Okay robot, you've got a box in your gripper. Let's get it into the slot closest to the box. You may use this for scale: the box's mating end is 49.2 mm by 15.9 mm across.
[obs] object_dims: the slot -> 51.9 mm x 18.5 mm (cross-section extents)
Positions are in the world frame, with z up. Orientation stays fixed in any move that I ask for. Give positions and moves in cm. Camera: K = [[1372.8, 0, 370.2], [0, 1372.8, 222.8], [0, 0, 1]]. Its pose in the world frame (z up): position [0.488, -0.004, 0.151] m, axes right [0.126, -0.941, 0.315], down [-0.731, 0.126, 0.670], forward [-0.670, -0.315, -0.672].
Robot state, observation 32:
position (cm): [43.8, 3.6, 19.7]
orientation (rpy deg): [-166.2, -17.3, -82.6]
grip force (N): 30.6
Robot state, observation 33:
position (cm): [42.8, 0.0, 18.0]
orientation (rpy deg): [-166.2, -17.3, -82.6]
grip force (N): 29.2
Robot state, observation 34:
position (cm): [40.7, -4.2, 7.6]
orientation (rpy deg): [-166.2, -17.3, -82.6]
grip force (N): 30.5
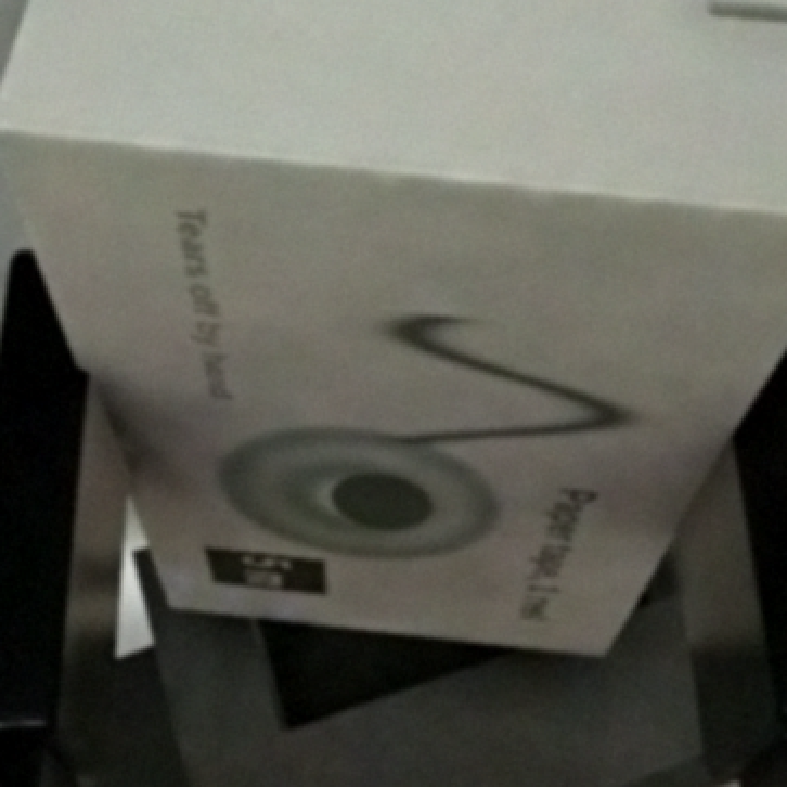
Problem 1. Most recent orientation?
[-166.2, -17.3, -82.6]
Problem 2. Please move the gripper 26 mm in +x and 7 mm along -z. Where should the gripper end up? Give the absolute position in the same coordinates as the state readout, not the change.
[43.3, -4.2, 6.9]
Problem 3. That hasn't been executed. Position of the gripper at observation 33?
[42.8, 0.0, 18.0]
